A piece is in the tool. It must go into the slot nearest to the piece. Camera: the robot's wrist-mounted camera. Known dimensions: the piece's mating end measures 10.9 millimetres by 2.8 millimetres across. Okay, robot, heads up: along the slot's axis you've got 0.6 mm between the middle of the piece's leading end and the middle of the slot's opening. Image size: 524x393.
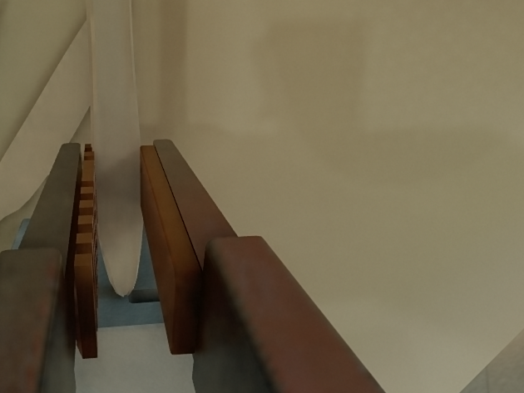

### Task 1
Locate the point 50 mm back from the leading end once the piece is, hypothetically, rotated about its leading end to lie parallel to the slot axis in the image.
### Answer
(115, 91)
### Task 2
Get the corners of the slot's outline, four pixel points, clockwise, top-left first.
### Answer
(127, 290), (176, 287), (180, 299), (129, 303)
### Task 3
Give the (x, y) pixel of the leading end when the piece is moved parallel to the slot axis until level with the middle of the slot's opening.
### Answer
(123, 294)
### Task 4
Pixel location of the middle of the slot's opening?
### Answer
(153, 295)
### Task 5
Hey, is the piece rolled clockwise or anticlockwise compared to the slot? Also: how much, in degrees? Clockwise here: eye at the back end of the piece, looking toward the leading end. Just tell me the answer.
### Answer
Anticlockwise, 19°
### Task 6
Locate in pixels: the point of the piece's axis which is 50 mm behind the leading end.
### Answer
(113, 91)
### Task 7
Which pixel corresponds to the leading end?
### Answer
(123, 292)
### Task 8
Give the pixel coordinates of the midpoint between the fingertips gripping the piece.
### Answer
(117, 173)
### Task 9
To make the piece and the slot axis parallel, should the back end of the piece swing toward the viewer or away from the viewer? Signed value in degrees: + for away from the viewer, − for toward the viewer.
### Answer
0
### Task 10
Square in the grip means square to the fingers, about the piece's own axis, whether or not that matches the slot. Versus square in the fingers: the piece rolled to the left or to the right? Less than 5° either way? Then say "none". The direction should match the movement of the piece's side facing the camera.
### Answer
Right
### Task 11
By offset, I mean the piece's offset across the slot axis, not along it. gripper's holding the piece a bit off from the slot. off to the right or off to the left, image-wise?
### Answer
to the left
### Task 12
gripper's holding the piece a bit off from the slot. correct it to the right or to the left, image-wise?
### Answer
to the right
